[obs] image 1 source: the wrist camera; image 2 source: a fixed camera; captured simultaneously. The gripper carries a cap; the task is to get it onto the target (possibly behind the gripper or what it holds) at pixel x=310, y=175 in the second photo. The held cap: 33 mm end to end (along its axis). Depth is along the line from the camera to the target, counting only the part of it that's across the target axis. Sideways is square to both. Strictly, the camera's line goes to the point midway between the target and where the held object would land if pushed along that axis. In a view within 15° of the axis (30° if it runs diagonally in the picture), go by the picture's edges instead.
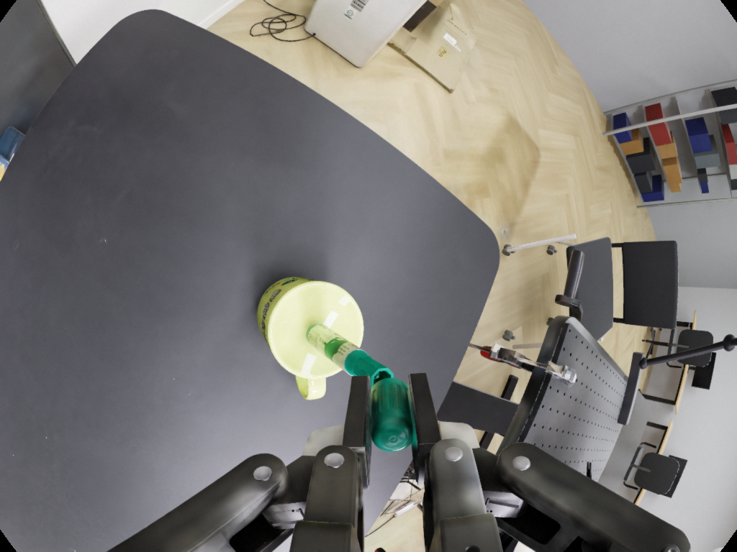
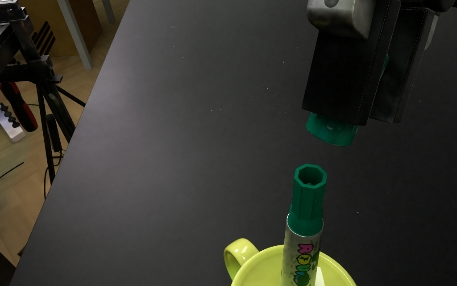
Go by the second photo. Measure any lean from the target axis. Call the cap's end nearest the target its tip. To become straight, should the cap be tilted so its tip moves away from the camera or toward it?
It should be tilted so its tip moves away from the camera.
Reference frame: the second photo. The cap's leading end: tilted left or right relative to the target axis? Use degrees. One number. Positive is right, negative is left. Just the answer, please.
-15.4
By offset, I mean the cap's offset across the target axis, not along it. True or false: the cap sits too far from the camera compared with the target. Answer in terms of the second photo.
True
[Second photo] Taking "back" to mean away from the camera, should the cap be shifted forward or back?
forward
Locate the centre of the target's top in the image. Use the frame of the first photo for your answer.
(382, 379)
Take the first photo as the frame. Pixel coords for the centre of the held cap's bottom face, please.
(390, 395)
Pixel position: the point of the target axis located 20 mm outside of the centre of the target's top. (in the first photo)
(403, 393)
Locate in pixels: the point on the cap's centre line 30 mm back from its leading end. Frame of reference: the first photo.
(393, 433)
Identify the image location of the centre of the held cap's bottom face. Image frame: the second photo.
(327, 134)
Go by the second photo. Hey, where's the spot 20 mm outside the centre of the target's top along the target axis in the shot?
(315, 138)
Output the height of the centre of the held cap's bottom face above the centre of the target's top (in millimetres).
18.5 mm
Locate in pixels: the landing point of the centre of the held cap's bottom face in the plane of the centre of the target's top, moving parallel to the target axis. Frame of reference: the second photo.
(322, 169)
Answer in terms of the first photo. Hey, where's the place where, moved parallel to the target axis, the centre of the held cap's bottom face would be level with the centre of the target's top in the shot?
(371, 381)
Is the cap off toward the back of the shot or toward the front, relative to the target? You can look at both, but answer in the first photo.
Toward the front
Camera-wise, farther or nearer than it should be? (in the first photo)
Nearer
